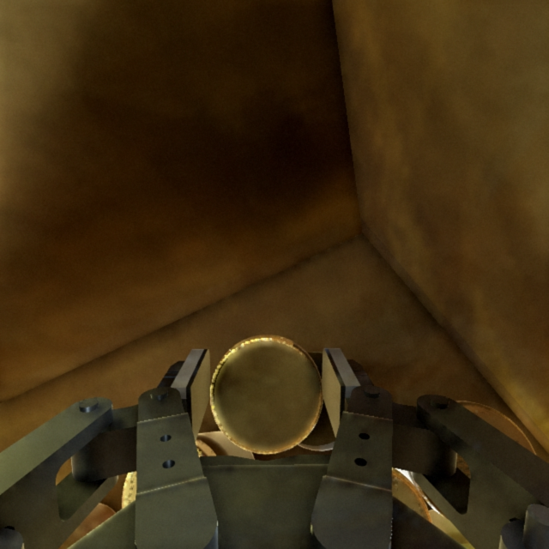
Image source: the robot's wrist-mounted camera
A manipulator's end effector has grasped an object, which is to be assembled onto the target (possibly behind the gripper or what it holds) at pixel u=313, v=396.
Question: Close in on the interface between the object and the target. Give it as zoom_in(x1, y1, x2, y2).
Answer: zoom_in(100, 230, 400, 530)
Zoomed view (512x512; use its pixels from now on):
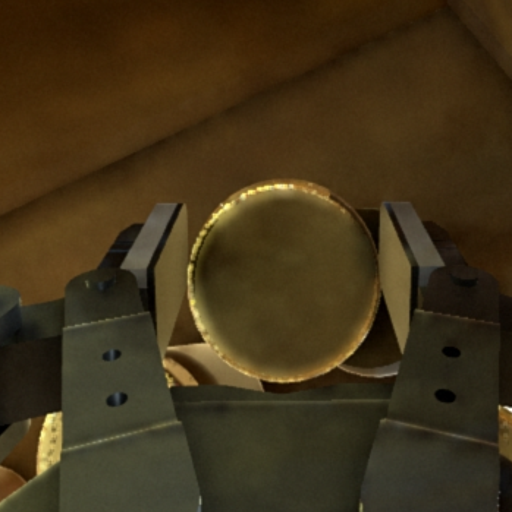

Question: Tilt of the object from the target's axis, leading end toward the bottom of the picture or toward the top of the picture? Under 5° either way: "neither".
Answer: Up

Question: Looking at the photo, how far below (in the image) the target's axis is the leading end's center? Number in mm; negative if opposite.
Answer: -2.4

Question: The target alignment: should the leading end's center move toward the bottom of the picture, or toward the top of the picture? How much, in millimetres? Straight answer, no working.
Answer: 2.4 mm down

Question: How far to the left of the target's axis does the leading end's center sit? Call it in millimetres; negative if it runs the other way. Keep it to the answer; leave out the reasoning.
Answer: 19.9

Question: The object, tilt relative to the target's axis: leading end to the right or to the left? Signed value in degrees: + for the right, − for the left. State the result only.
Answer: -12

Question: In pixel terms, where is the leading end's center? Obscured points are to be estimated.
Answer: [284, 274]

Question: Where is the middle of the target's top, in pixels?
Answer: [363, 284]

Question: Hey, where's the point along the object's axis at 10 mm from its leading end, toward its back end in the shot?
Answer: [284, 280]

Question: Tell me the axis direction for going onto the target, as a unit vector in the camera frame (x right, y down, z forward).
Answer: [0.20, 0.36, 0.91]

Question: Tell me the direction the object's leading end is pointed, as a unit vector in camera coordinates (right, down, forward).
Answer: [-0.01, 0.16, 0.99]

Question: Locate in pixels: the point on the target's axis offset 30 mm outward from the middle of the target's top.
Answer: [350, 279]

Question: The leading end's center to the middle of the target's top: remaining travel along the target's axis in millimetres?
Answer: Can't tell exactly when looking along the axis: about 3 to 22 mm. A side view would settle it.

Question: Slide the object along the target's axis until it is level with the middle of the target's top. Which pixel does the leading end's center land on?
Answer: [295, 276]

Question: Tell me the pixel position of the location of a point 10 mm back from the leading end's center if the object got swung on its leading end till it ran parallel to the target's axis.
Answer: [276, 271]

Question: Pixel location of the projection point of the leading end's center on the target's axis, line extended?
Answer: [358, 282]
